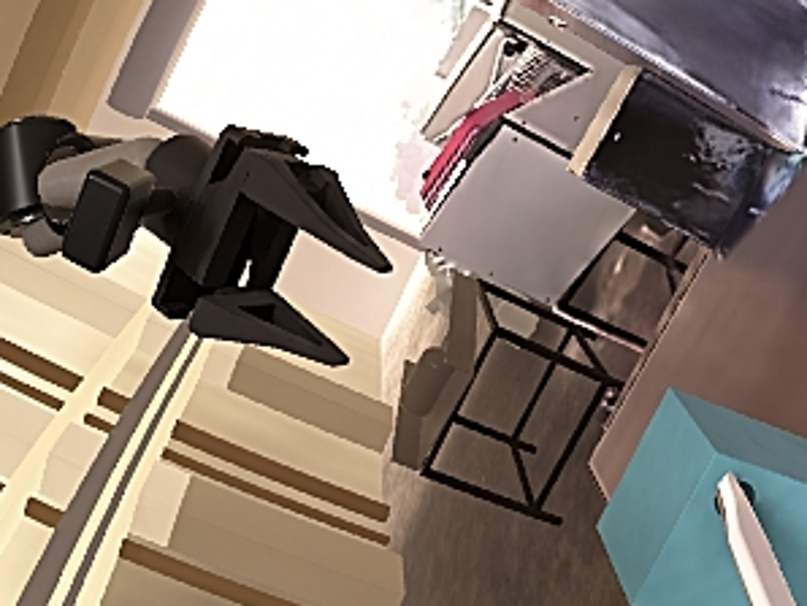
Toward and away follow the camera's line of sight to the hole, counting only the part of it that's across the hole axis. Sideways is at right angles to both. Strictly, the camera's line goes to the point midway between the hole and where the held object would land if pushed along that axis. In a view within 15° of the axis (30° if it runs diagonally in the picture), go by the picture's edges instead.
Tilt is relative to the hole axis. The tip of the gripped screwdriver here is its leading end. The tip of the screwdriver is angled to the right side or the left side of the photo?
It is angled to the right side.
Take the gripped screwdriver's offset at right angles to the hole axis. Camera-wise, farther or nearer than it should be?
Nearer
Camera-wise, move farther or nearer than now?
Farther
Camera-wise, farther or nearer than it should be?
Nearer
